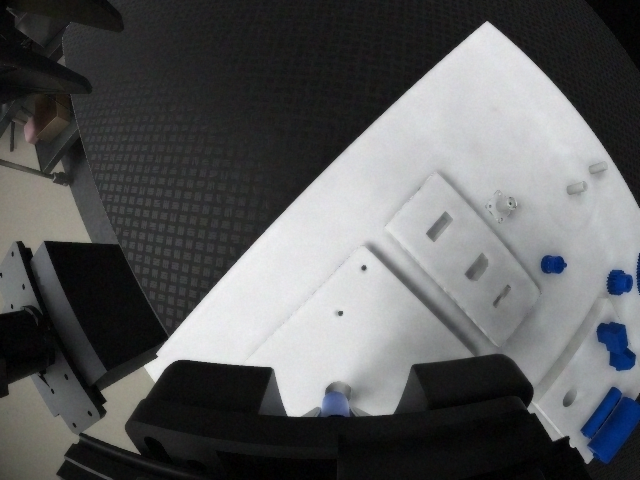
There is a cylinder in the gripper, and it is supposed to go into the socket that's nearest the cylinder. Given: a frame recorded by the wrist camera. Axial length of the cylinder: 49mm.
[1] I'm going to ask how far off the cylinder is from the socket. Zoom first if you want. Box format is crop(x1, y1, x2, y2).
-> crop(290, 360, 390, 460)
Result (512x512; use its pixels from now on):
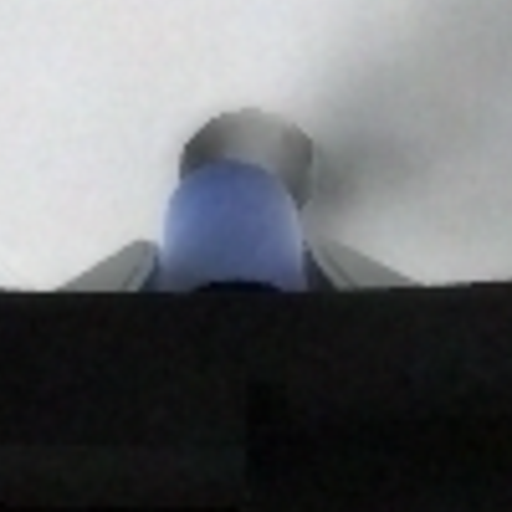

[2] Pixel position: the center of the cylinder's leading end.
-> (230, 220)

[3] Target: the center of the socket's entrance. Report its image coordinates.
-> (249, 171)

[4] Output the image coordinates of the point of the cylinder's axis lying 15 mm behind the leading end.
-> (231, 255)

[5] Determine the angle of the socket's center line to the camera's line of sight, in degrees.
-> 27

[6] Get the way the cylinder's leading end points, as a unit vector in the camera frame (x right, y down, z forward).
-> [0.04, 0.27, 0.96]

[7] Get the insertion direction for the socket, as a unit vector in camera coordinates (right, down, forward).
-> [0.04, 0.04, 1.00]

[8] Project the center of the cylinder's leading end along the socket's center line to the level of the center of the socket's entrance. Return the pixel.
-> (229, 203)

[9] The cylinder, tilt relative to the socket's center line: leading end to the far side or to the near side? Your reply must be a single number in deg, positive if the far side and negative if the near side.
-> +13

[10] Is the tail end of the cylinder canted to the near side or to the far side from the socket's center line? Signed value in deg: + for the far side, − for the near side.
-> -13

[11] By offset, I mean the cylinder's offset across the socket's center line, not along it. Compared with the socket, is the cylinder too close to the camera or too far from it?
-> Too far

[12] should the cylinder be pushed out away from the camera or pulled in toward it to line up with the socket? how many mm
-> pulled in toward the camera, 4.6 mm

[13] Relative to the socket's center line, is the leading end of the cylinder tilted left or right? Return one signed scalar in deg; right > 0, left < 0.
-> -1
